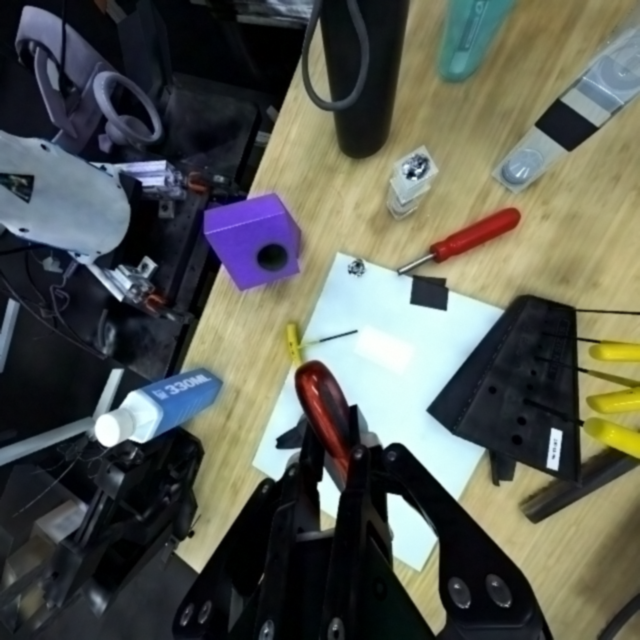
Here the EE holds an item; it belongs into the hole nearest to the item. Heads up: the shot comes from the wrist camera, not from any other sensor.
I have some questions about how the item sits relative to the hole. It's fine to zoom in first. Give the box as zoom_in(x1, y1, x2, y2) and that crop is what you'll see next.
zoom_in(120, 220, 450, 550)
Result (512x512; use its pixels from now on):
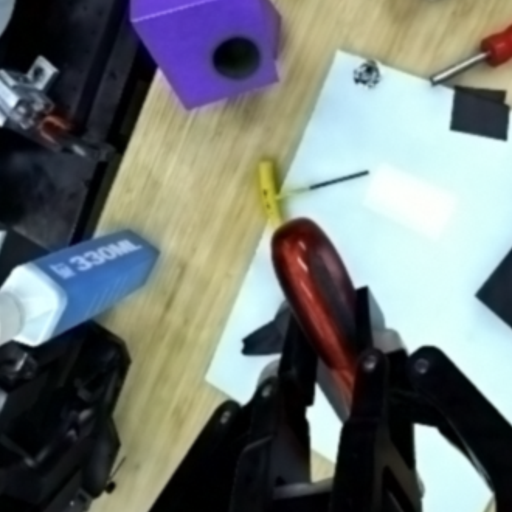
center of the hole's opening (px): (237, 59)
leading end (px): (288, 222)
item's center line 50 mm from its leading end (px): (329, 310)
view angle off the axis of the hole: 34°
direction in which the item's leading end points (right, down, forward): [-0.42, -0.91, -0.08]
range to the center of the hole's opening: 24.7 cm
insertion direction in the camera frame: [-0.34, -0.75, 0.57]
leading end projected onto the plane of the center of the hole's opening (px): (233, 60)
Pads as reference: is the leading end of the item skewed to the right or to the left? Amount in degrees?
right, 2°
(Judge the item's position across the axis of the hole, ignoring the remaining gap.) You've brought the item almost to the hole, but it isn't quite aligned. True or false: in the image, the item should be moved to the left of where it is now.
False
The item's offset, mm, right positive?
-2.8 mm
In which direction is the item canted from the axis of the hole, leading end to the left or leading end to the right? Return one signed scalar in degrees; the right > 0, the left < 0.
-6
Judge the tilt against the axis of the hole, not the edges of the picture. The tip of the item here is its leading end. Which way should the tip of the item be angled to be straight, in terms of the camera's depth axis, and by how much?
Away from the camera, 39°
